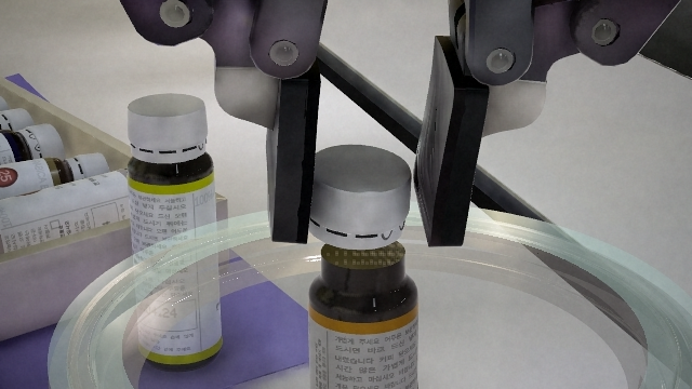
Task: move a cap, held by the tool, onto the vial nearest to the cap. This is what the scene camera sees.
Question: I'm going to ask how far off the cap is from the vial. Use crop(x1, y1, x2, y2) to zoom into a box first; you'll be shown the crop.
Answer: crop(260, 120, 450, 310)
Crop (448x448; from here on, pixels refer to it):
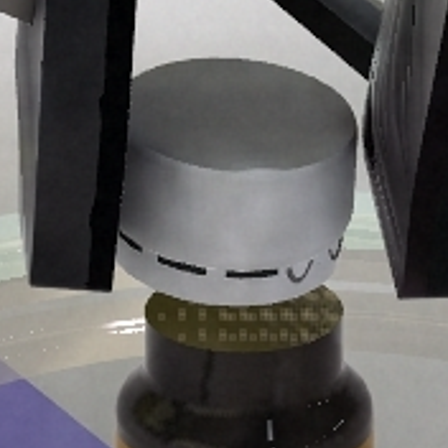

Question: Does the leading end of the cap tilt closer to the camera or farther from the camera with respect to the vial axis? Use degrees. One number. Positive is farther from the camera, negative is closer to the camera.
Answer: +7

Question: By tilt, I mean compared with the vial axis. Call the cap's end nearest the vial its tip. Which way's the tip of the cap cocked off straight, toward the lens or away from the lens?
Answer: Away

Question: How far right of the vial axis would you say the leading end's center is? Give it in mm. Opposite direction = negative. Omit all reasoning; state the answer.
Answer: -1.8

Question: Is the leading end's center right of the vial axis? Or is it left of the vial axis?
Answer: left

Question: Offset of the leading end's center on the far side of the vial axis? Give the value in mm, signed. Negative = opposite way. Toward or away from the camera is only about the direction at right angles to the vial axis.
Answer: -5.6

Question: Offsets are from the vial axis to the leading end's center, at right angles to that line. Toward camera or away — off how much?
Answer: 5.6 mm toward the camera.

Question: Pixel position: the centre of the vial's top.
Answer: (243, 309)

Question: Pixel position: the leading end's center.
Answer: (223, 245)

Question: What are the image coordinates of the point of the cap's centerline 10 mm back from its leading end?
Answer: (232, 146)

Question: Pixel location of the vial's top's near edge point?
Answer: (244, 352)

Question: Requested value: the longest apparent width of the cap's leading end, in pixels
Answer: 233 px

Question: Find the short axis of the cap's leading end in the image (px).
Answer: 118 px

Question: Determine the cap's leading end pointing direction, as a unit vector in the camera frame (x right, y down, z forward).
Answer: [-0.08, 0.87, 0.49]

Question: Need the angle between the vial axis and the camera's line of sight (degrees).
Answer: 65 degrees

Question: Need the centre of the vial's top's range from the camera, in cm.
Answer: 26.8 cm

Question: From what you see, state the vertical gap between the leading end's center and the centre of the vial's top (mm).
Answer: 8.8 mm

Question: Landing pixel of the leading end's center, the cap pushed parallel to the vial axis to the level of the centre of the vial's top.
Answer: (224, 335)

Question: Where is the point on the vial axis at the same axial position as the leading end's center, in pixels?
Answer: (243, 220)
